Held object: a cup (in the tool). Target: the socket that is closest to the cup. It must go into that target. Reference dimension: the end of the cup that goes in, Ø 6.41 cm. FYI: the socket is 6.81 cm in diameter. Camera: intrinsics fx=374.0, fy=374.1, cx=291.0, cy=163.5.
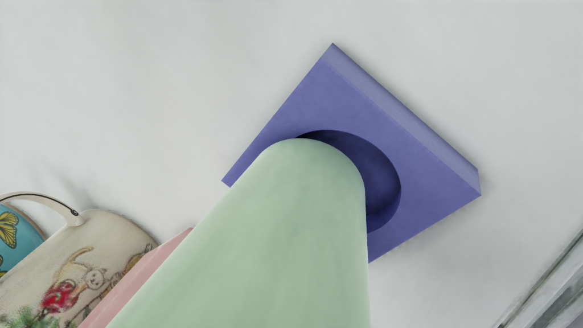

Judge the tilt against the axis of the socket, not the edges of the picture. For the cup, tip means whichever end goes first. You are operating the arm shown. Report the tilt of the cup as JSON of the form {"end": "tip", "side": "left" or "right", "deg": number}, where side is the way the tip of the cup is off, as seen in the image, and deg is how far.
{"end": "tip", "side": "left", "deg": 3}
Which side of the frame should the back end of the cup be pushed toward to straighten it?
Left
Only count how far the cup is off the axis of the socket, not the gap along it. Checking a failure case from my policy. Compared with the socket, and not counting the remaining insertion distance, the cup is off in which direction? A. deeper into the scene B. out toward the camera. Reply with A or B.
A
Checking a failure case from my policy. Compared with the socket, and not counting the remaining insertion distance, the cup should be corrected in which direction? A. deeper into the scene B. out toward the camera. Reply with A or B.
B
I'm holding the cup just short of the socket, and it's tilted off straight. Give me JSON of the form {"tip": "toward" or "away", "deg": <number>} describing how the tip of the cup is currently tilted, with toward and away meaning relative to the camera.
{"tip": "away", "deg": 2}
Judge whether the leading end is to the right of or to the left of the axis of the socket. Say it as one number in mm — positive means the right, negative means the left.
-13.1
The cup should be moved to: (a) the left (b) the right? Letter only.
b
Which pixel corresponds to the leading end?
(307, 186)
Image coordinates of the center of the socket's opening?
(334, 187)
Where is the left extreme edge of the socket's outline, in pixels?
(275, 162)
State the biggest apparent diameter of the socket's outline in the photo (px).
131
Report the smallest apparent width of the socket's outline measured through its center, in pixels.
102
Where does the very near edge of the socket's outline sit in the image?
(357, 136)
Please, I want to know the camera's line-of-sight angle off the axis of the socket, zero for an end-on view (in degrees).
38
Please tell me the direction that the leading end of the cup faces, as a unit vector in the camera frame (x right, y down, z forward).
[0.25, -0.53, 0.81]
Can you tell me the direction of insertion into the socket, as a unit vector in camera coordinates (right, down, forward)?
[0.31, -0.53, 0.79]
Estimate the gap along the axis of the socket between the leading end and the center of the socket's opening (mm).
3.1
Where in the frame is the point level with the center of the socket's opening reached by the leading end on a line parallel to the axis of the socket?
(308, 183)
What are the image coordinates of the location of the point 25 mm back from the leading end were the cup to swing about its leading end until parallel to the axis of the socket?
(292, 217)
